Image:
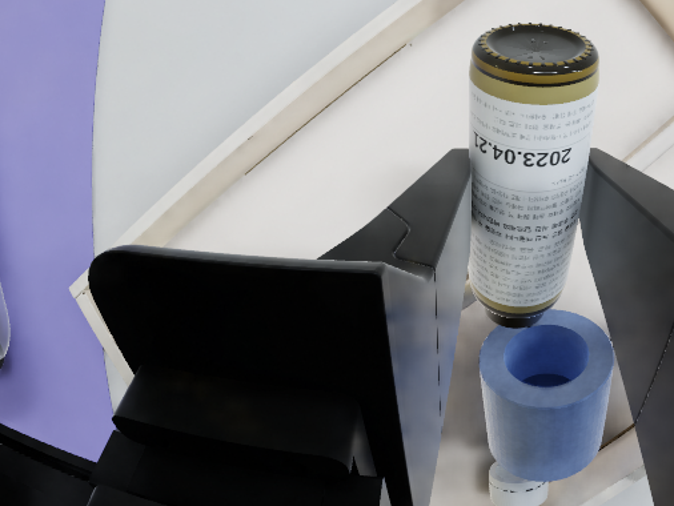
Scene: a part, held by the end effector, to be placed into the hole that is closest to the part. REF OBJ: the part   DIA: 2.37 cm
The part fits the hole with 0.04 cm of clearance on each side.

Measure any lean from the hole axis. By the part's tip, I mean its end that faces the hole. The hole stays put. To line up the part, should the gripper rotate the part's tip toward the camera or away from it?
Rotate the tip 7° toward the camera.
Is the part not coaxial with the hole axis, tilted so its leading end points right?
no
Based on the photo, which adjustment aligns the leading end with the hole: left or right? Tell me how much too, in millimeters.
8 mm right
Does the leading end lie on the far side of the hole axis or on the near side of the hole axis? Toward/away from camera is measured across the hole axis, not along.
near side
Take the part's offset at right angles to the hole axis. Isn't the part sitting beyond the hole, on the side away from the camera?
No
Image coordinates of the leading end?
(514, 303)
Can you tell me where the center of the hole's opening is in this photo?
(546, 354)
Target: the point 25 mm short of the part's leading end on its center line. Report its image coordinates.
(521, 232)
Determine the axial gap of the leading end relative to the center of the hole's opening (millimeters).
24
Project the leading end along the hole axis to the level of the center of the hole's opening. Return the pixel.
(517, 364)
